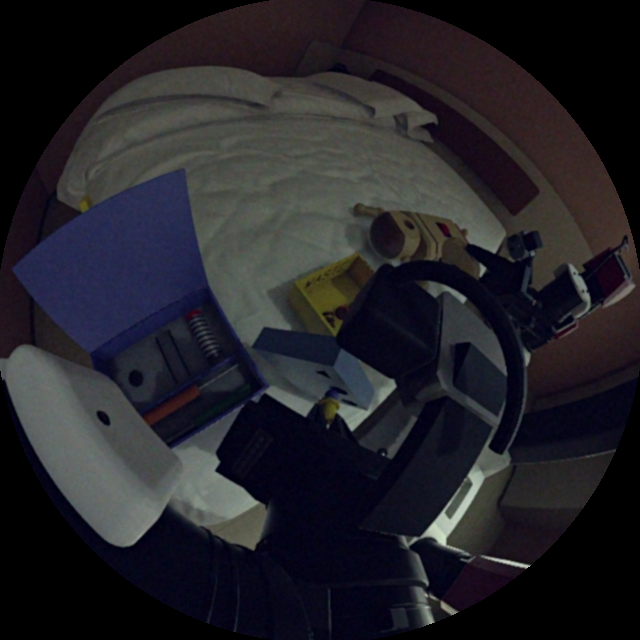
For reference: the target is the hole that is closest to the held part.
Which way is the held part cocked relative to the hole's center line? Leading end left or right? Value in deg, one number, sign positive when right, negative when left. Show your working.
Leading end at [332, 392]
20 mm back along its center line: [327, 409]
If it were straight, that would be at [323, 412]
The difference has a component of 2.6 px right
At about 1.11 px/mm, that's 2.6 / 1.11 = 2.3 mm
Its rear end leans asin(2.3 / 20) = 7° that way, so its leading end points left
Final answer: -7

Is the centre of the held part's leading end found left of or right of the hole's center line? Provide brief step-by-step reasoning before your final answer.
Leading end at [332, 392], hole at [338, 390]
Gap along the axis ≈ 6.2 mm
Pushed straight in, it lands at [334, 387]
Its miss has a component of 4.5 px left
Scale that way ≈ 1.03 px/mm
Offset = 4.5 / 1.03 = 4.4 mm
Final answer: left

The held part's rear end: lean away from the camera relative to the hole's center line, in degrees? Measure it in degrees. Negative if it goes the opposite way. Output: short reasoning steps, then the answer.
If it were straight, the held part would be seen about 77° from end-on
It's seen about 52° from end-on
Its rear end leans 77 - 52 = 25° closer to the camera, so its leading end points farther from the camera
Final answer: -25
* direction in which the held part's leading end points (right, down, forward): [0.24, -0.52, 0.82]
